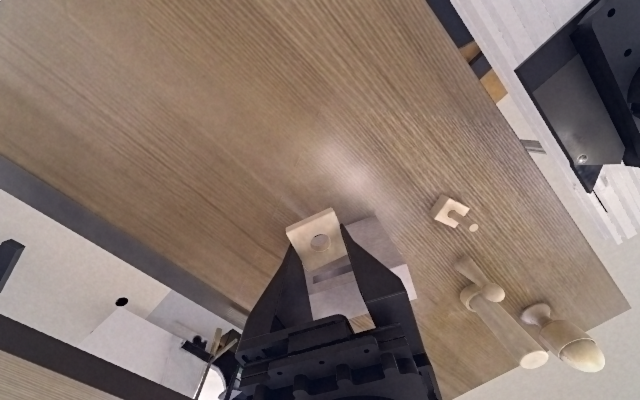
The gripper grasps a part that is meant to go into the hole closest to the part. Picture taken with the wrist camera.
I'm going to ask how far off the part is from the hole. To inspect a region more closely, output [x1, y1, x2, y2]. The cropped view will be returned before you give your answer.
[250, 200, 370, 320]
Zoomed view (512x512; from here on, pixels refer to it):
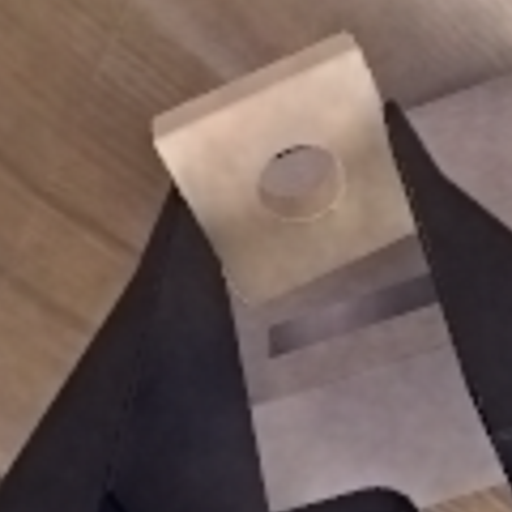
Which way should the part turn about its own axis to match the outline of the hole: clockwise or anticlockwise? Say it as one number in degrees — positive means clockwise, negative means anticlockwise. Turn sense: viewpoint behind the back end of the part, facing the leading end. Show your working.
Across its leading end, its midline runs from x=244, y=297 to x=427, y=212
Matched to the hole, that would run from x=243, y=285 to x=431, y=223
So it's rolled about 10° anticlockwise
So: 10
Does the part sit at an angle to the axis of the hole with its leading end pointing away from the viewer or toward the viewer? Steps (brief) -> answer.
Leading end at x=336, y=254
30 mm back along its center line: x=284, y=145
If it were straight, that would be at x=282, y=140
The difference has a component of 5.1 px toward the viewer
At about 2.32 px/mm, that's 5.1 / 2.32 = 2.2 mm
Its back end leans asin(2.2 / 30) = 4° that way, so its leading end points away from the viewer
So: Away
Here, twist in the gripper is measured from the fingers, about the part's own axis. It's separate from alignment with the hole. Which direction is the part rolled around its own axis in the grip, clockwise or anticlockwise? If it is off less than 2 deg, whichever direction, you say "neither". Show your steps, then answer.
Across its leading end, its midline runs from x=244, y=297 to x=427, y=212
Square in the fingers, that would run from x=243, y=284 to x=431, y=224
So it's rolled about 11° anticlockwise
So: Anticlockwise
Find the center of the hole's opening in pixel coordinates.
x=360, y=312
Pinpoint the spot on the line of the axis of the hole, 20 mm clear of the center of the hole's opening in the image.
x=326, y=240
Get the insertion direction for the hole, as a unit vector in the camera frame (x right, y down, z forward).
[0.38, 0.87, 0.33]
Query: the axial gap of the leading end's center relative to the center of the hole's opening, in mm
14.2
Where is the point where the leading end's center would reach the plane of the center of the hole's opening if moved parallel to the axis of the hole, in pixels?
x=360, y=305
